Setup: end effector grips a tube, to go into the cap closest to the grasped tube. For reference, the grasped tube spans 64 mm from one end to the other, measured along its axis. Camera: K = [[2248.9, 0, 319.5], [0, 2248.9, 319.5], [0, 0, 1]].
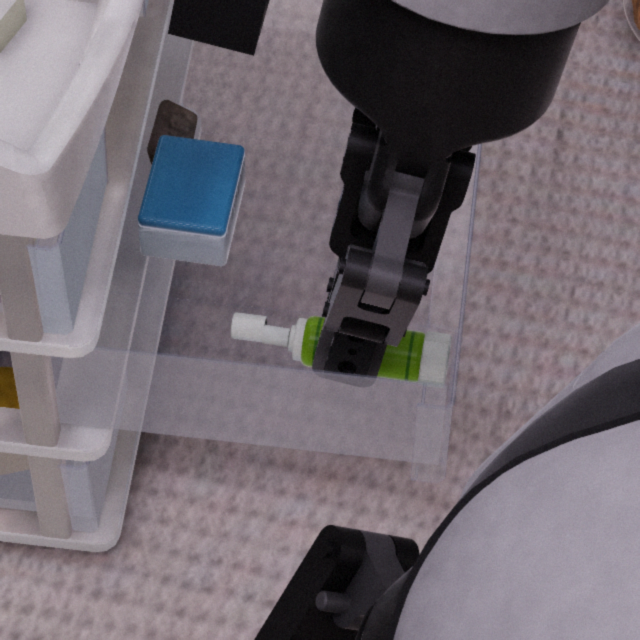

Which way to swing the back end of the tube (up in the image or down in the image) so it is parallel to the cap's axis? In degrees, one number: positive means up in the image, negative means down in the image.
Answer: 1

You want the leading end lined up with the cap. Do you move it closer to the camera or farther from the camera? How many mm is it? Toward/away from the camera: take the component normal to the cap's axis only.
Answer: Unclear from this view: probably between 5 mm closer and 11 mm farther. I'd look again from closer, or from another side.

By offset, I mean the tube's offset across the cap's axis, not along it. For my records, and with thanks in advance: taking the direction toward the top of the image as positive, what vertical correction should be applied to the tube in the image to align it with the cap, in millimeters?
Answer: +2 mm

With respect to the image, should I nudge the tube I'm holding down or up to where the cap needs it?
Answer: up
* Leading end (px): (263, 333)
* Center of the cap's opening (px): (264, 329)
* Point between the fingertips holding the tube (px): (352, 335)
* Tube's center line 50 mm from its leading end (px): (407, 355)
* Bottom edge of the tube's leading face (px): (262, 343)
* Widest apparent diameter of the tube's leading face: 19 px
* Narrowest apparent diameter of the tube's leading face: 2 px
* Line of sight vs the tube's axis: 84°
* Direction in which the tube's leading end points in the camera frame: [-0.99, -0.15, 0.08]
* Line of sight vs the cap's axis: 85°

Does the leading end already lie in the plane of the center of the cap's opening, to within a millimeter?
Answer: Yes
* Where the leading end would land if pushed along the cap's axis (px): (263, 333)
